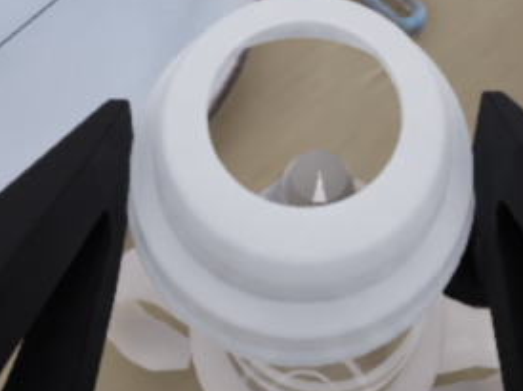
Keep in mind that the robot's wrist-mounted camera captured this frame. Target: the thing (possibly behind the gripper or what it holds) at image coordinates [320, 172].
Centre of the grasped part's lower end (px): (302, 172)
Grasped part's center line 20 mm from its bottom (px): (305, 118)
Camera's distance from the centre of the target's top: 13.5 cm
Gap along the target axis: 10.4 mm
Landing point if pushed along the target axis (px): (299, 205)
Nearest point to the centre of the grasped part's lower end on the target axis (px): (323, 139)
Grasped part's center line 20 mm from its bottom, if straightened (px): (307, 96)
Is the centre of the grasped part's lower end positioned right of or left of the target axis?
Left
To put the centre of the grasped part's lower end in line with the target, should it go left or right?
Right
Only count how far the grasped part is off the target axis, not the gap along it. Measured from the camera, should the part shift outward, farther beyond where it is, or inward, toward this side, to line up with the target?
Outward
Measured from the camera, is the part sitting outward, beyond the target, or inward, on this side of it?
Inward
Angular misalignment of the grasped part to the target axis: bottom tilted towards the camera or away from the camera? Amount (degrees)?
Away, 9 degrees
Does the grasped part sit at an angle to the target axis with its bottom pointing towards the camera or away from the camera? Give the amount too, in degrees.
Away, 9 degrees
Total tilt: 9 degrees
